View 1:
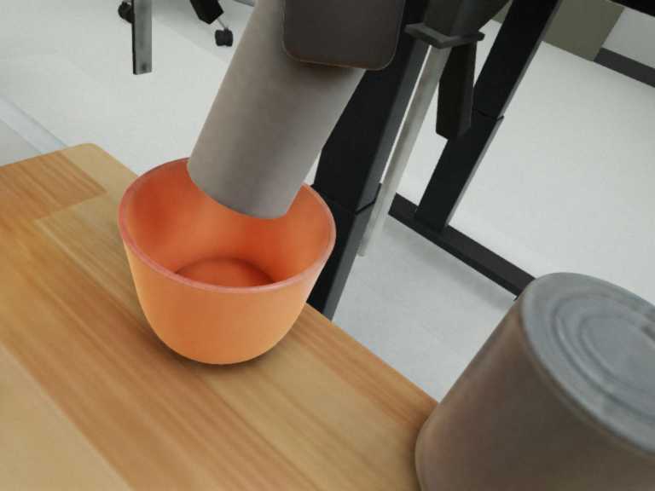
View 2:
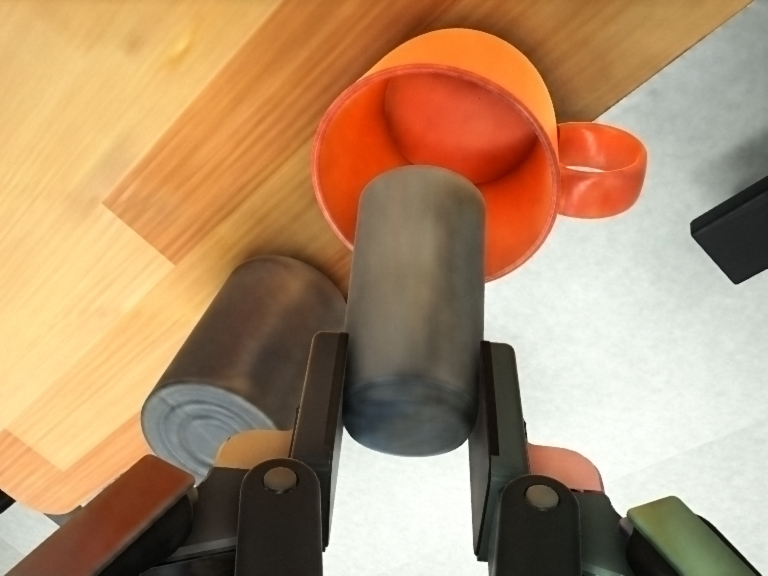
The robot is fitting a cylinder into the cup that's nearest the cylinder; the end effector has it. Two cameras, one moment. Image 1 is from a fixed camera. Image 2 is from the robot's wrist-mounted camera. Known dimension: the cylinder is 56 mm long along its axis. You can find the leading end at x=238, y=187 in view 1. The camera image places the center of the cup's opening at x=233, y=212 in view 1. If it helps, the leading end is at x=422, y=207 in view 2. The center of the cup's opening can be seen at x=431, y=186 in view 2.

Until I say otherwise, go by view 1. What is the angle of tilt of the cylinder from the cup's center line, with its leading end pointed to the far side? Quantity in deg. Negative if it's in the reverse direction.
-10
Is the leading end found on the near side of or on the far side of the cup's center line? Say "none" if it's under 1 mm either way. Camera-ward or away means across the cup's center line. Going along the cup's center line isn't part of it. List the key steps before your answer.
View 1: leading end at x=238, y=187, cup at x=233, y=212
View 2: leading end at x=422, y=207, cup at x=431, y=186
Let g be the gap along the axis, d the offset away from view 1's camera, and s the offset to the right in view 1
s ≈ 0.6 mm
In view 1 it looks 6.6 mm out along the axis: 0.78 g + 0.62 d = 6.6
In view 2 it looks -0.1 mm across the axis (right is positive): 0.96 d + 0.28 s = -0.1
Solving: g = 8.7 mm, d = -0.3 mm
So: none
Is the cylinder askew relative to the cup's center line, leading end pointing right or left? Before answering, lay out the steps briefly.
Leading end at x=238, y=187
30 mm back along its center line: x=290, y=82
If it were straight, that would be at x=252, y=76
The difference has a component of 39.5 px right
At about 4.47 px/mm, that's 39.5 / 4.47 = 8.8 mm
Its rear end leans asin(8.8 / 30) = 17° that way, so its leading end points left
So: left
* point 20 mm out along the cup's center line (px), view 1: x=241, y=149
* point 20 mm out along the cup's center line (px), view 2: x=412, y=232
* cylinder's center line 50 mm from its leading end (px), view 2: x=408, y=406
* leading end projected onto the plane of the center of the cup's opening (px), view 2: x=430, y=188
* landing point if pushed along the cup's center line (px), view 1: x=235, y=213
